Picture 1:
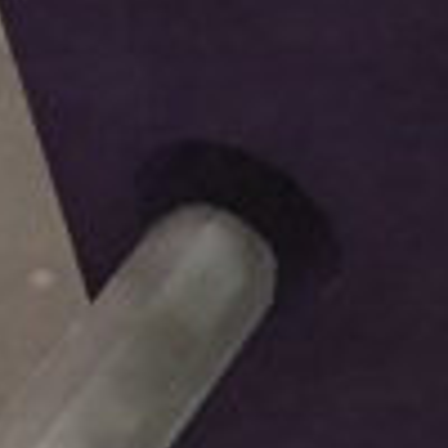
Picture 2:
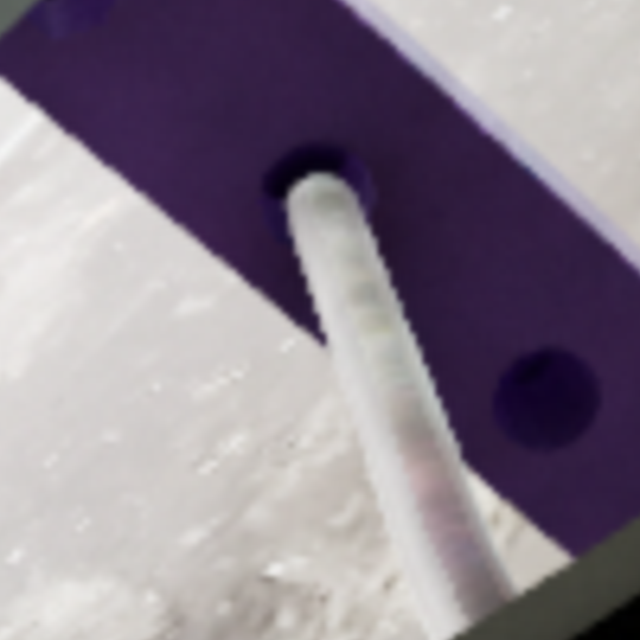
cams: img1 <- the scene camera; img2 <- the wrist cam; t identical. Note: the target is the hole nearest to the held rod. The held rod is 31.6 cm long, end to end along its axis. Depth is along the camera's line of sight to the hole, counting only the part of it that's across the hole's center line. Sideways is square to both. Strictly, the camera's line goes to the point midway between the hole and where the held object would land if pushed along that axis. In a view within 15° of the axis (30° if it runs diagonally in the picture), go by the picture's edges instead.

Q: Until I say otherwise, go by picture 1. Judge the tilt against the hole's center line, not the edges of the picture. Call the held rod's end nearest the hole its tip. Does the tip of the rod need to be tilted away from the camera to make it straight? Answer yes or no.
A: yes

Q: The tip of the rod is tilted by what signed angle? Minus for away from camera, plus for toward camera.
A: +4°
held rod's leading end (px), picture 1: [231, 236]
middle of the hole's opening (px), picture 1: [235, 230]
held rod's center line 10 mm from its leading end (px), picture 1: [132, 374]
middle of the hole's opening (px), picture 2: [317, 199]
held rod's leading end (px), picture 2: [317, 199]
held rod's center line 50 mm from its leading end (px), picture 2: [401, 403]
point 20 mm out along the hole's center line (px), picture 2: [345, 259]
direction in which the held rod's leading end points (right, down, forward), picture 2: [-0.09, -0.49, 0.86]
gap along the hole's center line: 0.6 mm
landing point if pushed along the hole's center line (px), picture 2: [316, 197]
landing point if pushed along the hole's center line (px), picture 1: [236, 228]
